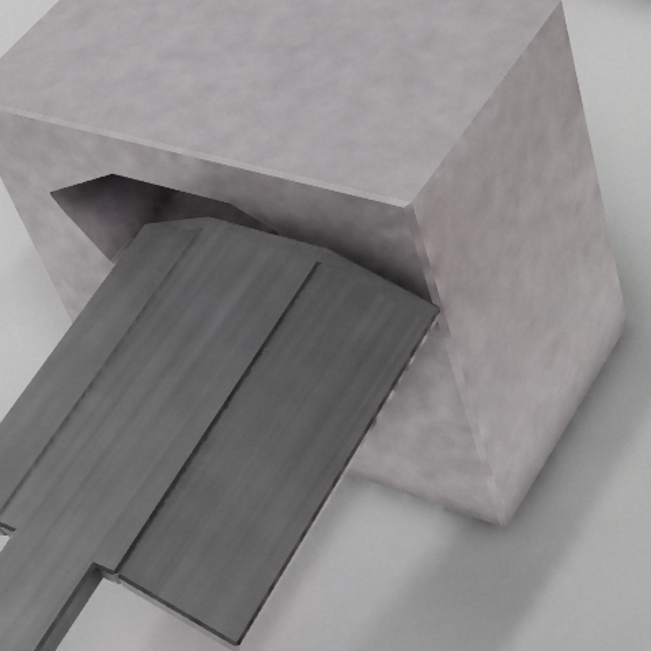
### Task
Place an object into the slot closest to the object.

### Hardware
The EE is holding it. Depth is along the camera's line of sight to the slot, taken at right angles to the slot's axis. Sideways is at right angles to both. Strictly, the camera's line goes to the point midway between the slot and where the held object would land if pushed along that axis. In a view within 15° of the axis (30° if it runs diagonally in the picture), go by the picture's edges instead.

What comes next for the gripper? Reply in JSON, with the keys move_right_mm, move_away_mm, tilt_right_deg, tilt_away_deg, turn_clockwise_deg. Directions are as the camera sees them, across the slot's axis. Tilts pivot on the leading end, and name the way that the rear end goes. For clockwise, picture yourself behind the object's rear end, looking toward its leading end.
{"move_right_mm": -10.1, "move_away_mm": 10.2, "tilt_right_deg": -4, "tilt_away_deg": -6, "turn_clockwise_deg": 0}

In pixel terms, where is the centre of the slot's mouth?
x=191, y=241

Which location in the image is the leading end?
x=290, y=271

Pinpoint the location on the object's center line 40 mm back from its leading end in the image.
x=70, y=602

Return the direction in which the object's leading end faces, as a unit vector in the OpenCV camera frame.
[0.48, -0.72, 0.49]

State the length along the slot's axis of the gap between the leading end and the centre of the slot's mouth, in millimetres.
1 mm

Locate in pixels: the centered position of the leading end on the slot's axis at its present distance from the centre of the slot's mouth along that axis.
x=185, y=249

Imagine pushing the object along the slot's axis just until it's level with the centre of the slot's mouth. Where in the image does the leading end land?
x=296, y=263
